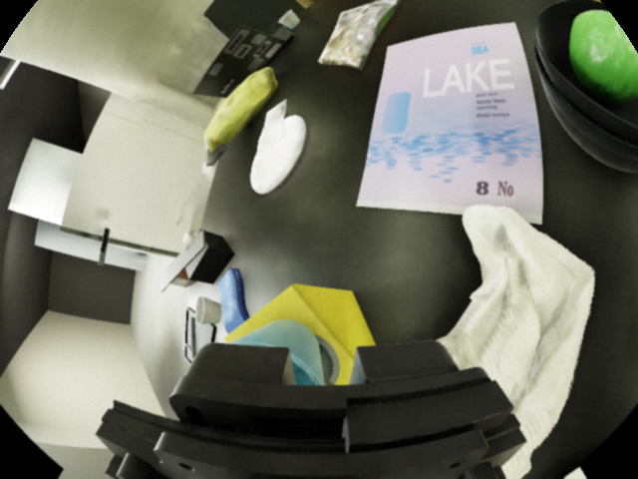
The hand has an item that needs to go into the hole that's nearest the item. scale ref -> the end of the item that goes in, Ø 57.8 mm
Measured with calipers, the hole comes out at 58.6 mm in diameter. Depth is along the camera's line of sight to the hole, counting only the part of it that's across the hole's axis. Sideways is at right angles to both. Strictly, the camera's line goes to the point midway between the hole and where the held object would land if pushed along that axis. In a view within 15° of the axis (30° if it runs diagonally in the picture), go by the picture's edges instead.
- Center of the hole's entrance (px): (300, 367)
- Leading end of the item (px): (287, 348)
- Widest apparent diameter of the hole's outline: 66 px
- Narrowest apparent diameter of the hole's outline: 57 px
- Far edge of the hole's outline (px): (288, 393)
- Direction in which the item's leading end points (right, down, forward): [0.10, 0.00, 1.00]
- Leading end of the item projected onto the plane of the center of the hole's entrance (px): (288, 347)

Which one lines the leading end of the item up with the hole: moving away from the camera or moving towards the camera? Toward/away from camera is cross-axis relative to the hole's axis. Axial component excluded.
Away

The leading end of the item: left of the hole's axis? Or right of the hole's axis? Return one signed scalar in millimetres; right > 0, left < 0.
-16.4

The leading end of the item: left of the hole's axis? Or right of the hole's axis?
Left

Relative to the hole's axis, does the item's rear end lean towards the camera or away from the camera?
Away
